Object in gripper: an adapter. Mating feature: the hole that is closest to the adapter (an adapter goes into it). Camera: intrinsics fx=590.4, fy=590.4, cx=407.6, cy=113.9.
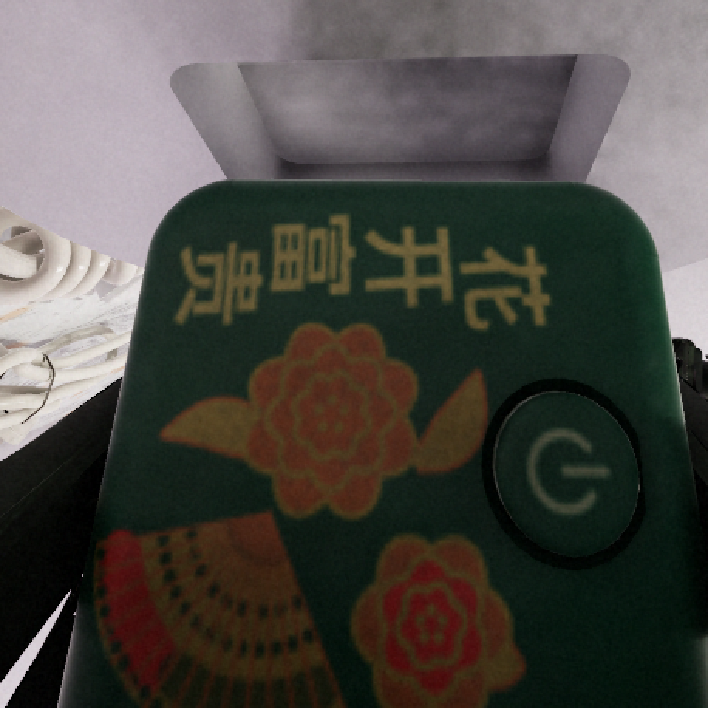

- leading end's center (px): (407, 228)
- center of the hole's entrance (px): (406, 175)
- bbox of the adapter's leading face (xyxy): [189, 170, 616, 262]
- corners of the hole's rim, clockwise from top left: (155, 64), (641, 52), (558, 243), (269, 246)
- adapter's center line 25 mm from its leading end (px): (404, 407)
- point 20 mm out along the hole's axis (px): (405, 298)
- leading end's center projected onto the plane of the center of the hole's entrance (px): (408, 179)
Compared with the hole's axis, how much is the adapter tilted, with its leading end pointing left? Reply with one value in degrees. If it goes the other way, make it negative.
-1
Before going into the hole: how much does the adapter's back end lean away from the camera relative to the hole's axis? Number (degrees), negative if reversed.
10
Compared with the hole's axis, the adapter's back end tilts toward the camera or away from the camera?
away
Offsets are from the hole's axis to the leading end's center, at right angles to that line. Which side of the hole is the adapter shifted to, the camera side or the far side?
The far side, 1.2 mm.
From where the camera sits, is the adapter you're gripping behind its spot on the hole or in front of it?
Behind
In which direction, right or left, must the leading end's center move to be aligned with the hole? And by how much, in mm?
0.4 mm left
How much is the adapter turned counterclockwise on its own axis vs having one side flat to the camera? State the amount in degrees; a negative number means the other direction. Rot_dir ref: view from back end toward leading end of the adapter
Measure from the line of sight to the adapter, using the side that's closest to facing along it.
2
